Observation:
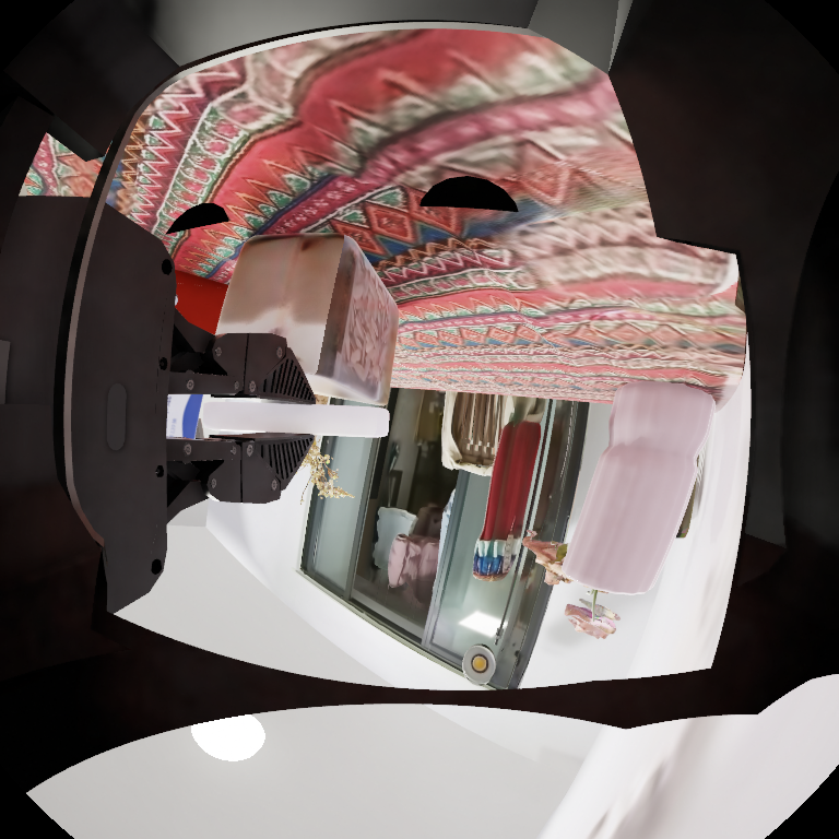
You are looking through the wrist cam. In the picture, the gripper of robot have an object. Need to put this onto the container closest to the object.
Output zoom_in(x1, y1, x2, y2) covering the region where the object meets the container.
zoom_in(90, 200, 450, 560)
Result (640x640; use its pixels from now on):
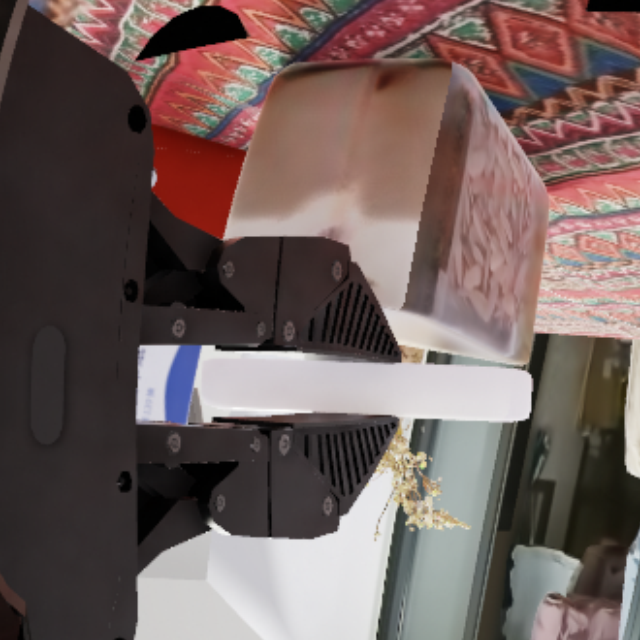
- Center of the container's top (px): (388, 328)
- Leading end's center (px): (378, 370)
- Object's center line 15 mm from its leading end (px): (376, 404)
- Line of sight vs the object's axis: 87 deg
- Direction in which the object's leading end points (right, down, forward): [0.03, -1.00, 0.03]
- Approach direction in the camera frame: [0.19, -0.98, 0.07]
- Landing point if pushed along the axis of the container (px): (388, 324)
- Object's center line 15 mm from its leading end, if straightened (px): (371, 404)
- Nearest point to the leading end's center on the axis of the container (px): (378, 372)
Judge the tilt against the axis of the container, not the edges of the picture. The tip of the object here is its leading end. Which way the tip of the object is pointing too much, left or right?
It points too much to the left.
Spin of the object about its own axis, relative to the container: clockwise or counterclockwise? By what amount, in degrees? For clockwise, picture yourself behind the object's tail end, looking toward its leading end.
Clockwise, 17 deg
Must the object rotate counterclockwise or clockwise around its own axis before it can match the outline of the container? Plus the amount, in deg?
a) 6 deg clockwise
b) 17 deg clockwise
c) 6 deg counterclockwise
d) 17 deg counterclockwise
d
